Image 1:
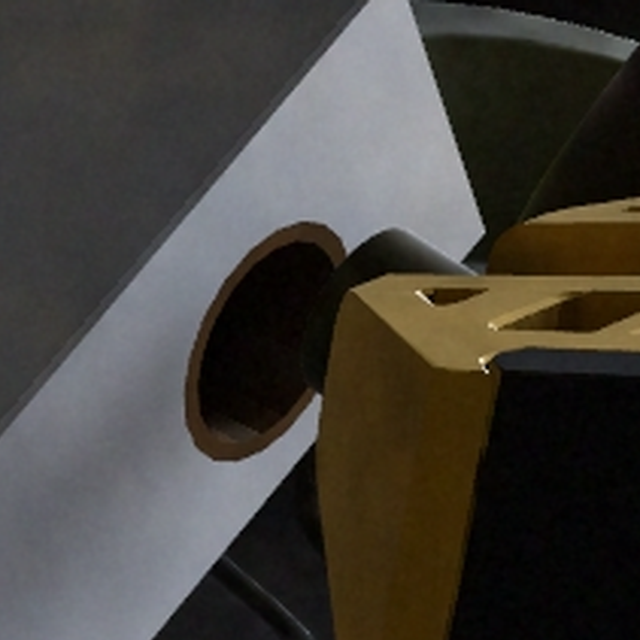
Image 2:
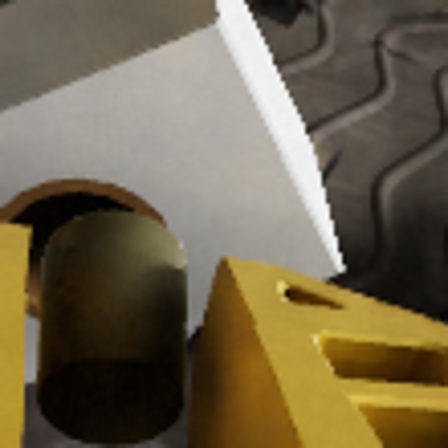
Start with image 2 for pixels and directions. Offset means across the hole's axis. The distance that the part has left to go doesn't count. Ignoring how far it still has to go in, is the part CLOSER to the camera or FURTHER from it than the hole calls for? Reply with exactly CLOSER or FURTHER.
CLOSER

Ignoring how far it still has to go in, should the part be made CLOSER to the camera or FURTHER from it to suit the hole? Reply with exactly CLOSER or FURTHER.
FURTHER

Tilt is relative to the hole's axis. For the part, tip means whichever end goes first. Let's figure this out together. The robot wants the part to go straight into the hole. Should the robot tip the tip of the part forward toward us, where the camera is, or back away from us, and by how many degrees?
Back away from us, 5 degrees.

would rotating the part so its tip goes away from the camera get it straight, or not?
yes

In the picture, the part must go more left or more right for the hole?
More left
